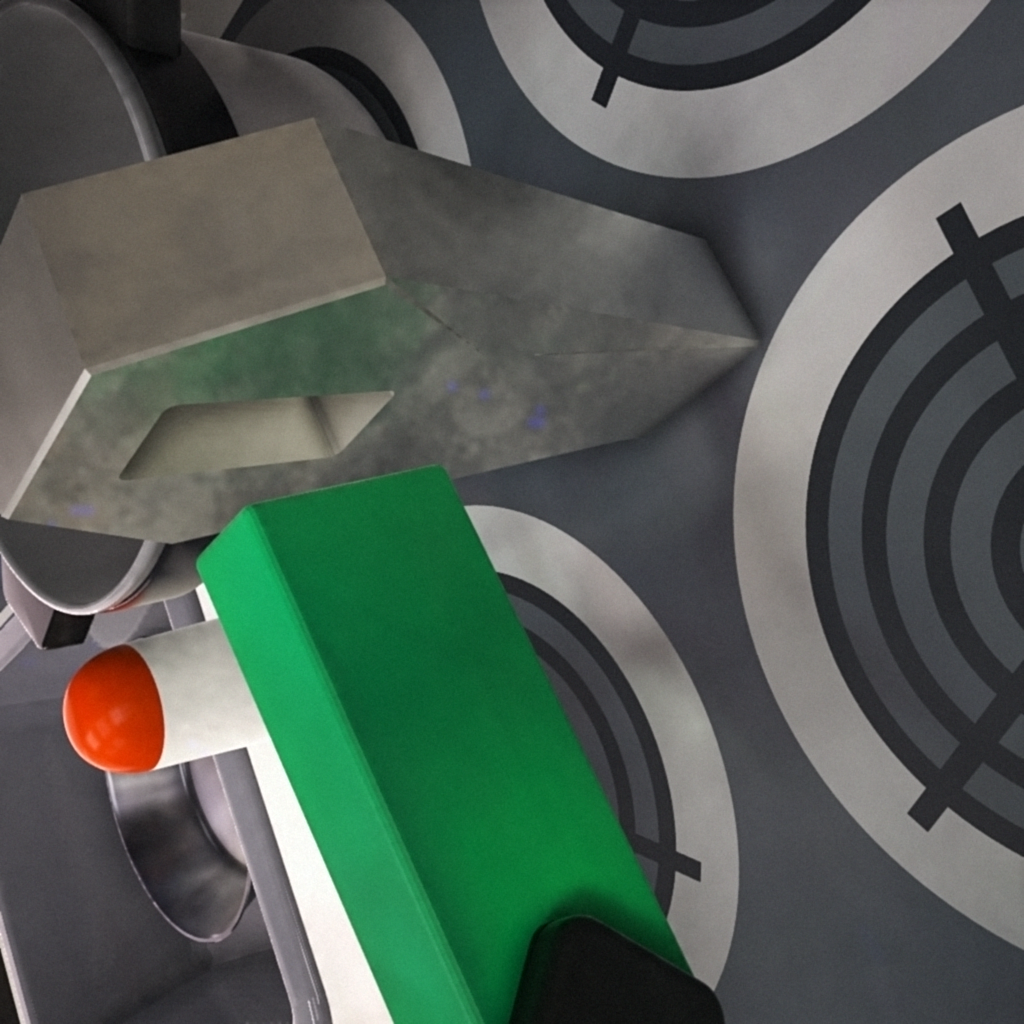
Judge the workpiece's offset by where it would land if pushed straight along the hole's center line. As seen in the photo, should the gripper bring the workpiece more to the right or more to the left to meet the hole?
It should bring it more to the left.

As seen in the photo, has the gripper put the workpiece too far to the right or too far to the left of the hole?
It has put it too far to the right.

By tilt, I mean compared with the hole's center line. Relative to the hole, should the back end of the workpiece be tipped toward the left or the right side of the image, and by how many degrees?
Toward the left side, 2 degrees

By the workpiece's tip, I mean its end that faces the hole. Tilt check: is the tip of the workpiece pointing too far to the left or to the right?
left

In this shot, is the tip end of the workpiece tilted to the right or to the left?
It's tilted to the left.

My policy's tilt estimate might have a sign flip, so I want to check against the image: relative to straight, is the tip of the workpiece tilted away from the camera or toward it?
The tip is tilted toward the camera.

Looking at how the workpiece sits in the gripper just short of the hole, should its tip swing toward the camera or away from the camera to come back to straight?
Its tip should swing 3° away from the camera.

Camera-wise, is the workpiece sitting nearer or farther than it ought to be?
farther
